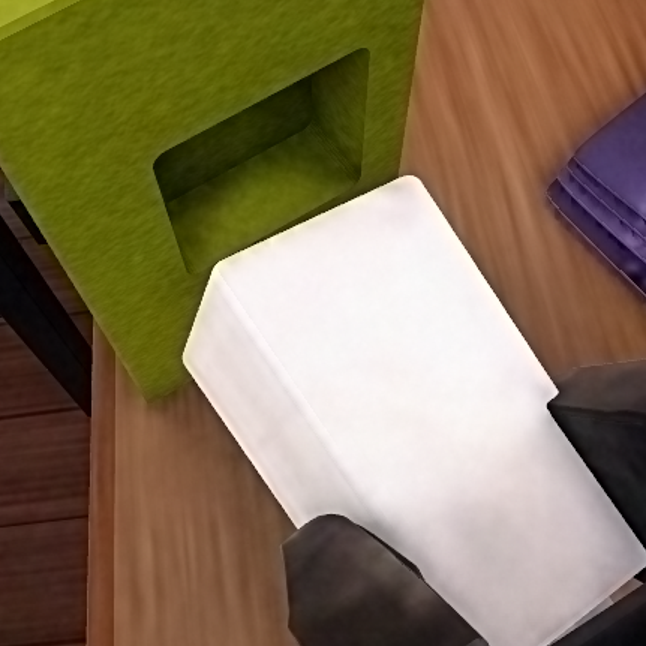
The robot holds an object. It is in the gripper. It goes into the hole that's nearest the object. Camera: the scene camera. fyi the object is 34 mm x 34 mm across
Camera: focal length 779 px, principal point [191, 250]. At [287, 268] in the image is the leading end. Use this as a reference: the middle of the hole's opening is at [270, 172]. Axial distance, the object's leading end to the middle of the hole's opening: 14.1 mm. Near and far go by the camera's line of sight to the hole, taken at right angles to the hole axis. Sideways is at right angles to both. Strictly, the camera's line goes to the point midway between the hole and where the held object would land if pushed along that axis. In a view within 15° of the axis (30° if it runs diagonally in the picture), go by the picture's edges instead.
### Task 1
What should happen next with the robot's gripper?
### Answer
Tilt the object's tail end 9° toward the camera, pivoting on its leading end. Roll it 14° counterclockwise, as seen from its tail end. Shift the object 6.5 mm right and 2.0 mm toward the camera. Then slide it straight in.
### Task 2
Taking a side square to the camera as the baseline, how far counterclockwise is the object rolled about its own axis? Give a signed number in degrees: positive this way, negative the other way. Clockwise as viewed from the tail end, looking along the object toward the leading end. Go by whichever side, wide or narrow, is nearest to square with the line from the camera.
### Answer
-27
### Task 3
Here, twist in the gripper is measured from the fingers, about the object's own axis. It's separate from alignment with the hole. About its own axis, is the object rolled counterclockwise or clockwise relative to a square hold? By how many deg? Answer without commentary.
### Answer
14° clockwise
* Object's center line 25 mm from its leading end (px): [384, 413]
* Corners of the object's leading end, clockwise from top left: [208, 261], [416, 165], [342, 274], [176, 357]
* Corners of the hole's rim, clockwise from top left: [149, 159], [370, 42], [360, 183], [188, 278]
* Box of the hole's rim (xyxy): [149, 42, 370, 278]
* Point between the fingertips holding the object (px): [452, 522]
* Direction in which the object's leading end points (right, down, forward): [-0.50, -0.79, 0.35]
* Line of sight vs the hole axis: 59°
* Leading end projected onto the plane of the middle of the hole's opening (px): [240, 202]
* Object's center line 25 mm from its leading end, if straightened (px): [386, 407]
